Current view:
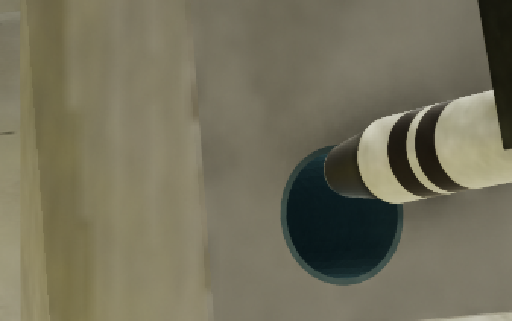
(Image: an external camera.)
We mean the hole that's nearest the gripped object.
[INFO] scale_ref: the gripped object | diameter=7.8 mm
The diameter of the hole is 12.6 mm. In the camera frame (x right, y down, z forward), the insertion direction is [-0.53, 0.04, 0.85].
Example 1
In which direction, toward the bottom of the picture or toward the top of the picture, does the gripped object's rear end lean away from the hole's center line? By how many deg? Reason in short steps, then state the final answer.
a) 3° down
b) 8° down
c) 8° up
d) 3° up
Leading end at (340, 171)
20 mm back along its center line: (468, 143)
If it were straight, that would be at (456, 156)
The difference has a component of 12.1 px toward the top of the picture
At about 11.74 px/mm, that's 12.1 / 11.74 = 1.0 mm
Its rear end leans asin(1.0 / 20) = 3° that way, so its leading end points toward the bottom of the picture
Answer: d
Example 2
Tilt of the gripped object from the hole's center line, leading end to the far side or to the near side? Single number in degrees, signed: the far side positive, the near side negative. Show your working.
If it were straight, the gripped object would be seen about 30° from end-on
It's seen about 34° from end-on
Its rear end leans 34 - 30 = 4° to the far side, so its leading end points to the near side
Answer: -4
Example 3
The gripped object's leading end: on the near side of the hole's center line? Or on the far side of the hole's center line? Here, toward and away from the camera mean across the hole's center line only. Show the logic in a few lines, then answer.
Leading end at (340, 171), hole at (342, 215)
Gap along the axis ≈ 10.6 mm
Pushed straight in, it lands at (287, 178)
Its miss has a component of 51.1 px to the near side
Scale that way ≈ 8.99 px/mm
Offset = 51.1 / 8.99 = 5.7 mm
Answer: near side
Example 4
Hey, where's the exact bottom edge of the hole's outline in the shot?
(349, 278)
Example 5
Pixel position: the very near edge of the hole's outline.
(286, 221)
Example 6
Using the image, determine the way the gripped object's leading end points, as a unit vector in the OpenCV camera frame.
[-0.58, 0.10, 0.81]
